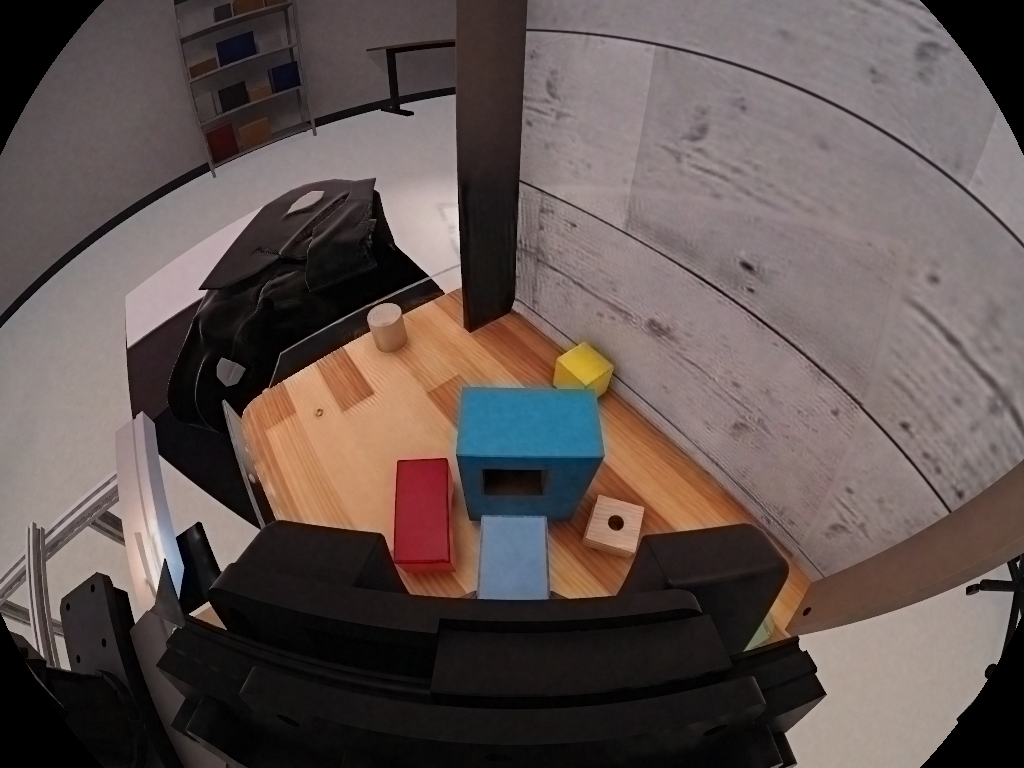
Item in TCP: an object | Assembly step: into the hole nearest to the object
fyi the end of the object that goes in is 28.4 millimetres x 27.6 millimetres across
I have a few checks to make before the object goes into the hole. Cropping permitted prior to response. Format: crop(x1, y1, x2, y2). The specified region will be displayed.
crop(420, 460, 610, 650)
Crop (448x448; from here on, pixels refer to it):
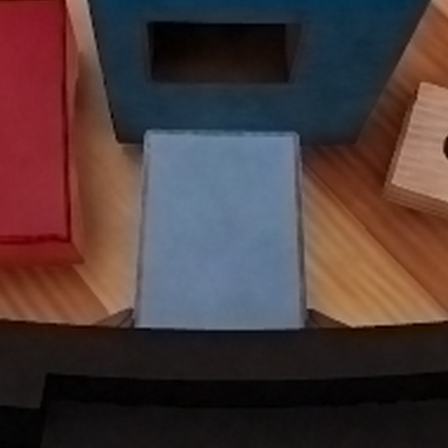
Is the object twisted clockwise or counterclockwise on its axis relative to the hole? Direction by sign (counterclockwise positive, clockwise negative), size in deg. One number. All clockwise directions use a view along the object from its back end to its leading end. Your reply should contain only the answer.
1.0
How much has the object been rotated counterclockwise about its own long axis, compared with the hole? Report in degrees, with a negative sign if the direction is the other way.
1.0
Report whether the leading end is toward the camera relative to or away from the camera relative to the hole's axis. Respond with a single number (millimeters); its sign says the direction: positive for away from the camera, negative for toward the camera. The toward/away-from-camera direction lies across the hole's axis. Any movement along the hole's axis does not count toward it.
6.7
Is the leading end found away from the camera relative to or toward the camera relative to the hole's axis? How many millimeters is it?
Away, 6.7 mm
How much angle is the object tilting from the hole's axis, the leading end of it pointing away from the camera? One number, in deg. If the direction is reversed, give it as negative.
12.5
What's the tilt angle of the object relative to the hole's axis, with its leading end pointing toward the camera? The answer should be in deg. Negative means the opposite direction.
-12.5
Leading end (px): x=220, y=164
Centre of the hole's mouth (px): x=222, y=55
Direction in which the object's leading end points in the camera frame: [0.01, -0.63, 0.77]
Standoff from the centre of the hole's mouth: 20.4 mm
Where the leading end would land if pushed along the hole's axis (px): x=220, y=68
